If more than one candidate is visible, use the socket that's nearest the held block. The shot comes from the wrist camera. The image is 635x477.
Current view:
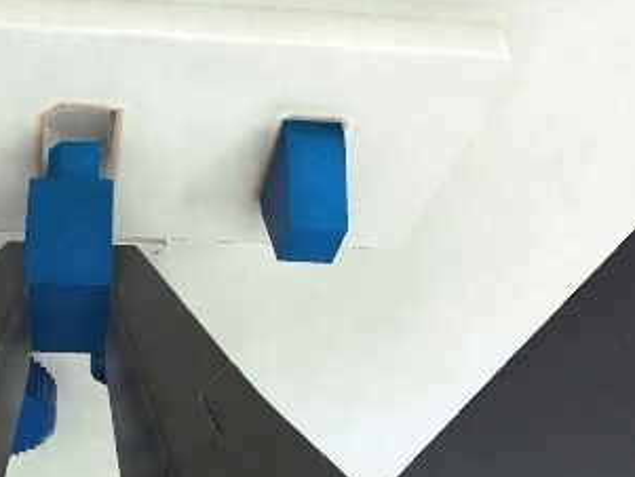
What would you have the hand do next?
Tilt the held block's back end 2.4° toward the viewer, pivoting on its leading end. Roll it 3.4° clockwise, as seen from its back end. Move the held block 2.9 mm away from the viewer. Then push it straight in.
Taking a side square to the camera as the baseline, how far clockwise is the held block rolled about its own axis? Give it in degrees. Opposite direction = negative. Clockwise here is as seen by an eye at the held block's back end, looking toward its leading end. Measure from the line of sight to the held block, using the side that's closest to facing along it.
-2.1
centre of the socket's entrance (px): (77, 150)
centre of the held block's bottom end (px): (75, 174)
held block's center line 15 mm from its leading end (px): (71, 255)
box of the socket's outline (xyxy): [41, 107, 115, 188]
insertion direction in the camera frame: [0.01, -0.82, 0.57]
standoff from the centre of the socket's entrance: 7.5 mm
